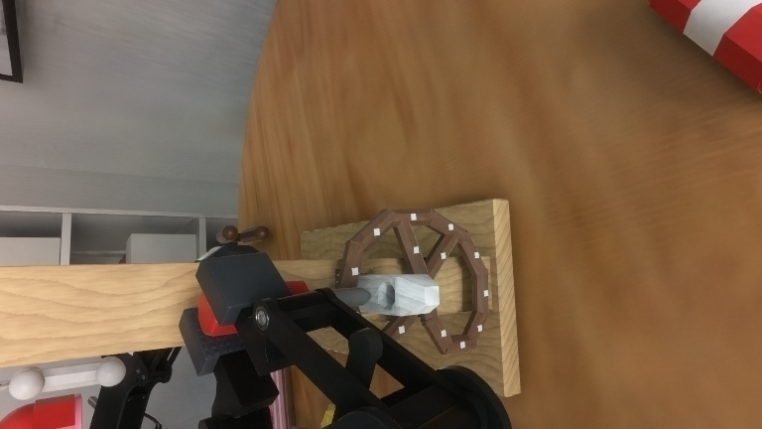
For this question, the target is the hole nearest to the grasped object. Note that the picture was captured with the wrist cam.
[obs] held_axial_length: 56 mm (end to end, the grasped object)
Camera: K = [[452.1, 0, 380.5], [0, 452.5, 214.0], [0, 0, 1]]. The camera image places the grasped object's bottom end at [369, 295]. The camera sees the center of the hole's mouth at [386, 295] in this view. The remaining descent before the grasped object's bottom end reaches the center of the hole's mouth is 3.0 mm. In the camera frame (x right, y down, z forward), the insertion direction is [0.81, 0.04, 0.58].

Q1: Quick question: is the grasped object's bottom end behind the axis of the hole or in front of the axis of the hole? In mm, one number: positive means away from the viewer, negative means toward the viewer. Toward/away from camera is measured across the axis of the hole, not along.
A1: +5.9
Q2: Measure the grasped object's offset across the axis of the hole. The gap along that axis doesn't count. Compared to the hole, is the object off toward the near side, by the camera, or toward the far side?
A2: Toward the far side, 5.9 mm.
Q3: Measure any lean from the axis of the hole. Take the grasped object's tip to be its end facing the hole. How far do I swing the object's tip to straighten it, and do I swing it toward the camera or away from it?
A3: 5°, toward the camera
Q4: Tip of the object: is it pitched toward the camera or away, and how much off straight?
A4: Away, 5°
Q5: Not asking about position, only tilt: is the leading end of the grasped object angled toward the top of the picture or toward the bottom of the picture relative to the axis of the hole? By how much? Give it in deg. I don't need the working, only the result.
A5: 1 degree up
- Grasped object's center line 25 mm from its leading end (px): [306, 301]
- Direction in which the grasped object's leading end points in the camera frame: [0.76, 0.04, 0.65]
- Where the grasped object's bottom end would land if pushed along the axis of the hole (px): [376, 294]
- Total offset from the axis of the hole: 5.9 mm
